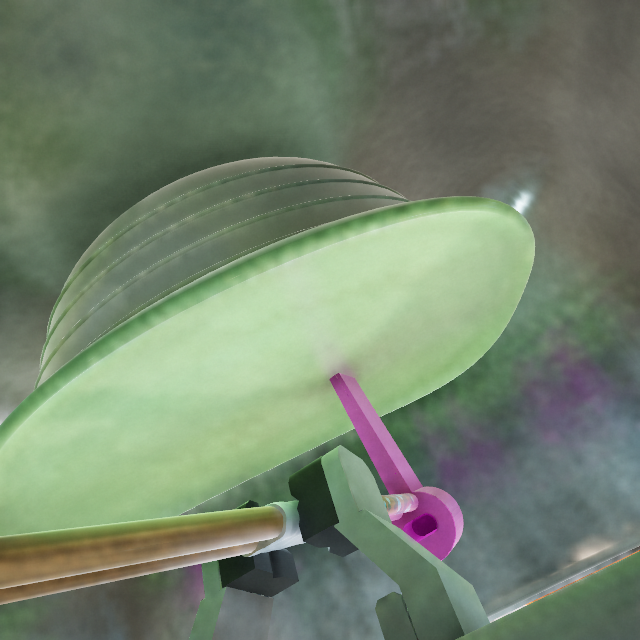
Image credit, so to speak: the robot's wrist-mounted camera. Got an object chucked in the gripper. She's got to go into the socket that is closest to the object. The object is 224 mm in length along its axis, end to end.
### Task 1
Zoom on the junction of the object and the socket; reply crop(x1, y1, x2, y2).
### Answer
crop(340, 420, 460, 540)
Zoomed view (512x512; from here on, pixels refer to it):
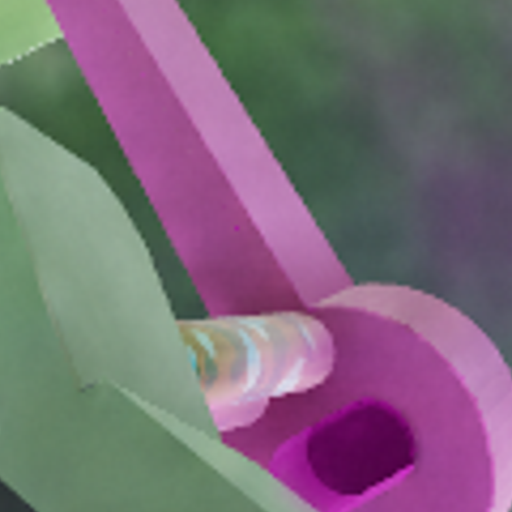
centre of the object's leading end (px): (271, 368)
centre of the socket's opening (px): (341, 461)
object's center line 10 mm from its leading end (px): (242, 373)
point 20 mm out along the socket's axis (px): (295, 497)
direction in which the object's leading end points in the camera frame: [0.40, 0.27, 0.87]

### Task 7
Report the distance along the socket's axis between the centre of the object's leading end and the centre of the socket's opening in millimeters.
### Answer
Unclear from nearly end-on: about 0 to 17 mm. A look from the side would help.
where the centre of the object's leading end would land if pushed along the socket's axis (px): (274, 367)
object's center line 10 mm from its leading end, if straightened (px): (246, 381)

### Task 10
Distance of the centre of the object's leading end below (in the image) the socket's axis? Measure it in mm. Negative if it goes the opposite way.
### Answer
-8.2

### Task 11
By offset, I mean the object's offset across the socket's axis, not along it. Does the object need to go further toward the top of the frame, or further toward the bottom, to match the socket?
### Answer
Further toward the bottom

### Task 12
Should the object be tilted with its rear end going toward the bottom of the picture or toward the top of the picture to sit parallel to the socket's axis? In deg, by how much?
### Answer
4° down

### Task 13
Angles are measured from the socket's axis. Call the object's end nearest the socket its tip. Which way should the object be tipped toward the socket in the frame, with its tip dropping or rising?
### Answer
rising

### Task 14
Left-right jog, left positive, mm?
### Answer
-6.2 mm

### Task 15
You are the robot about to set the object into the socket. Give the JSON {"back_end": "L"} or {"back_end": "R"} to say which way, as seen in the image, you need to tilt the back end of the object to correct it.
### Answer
{"back_end": "R"}

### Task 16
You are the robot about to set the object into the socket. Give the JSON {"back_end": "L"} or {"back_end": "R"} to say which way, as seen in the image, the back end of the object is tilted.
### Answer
{"back_end": "L"}
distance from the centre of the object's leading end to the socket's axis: 10.3 mm
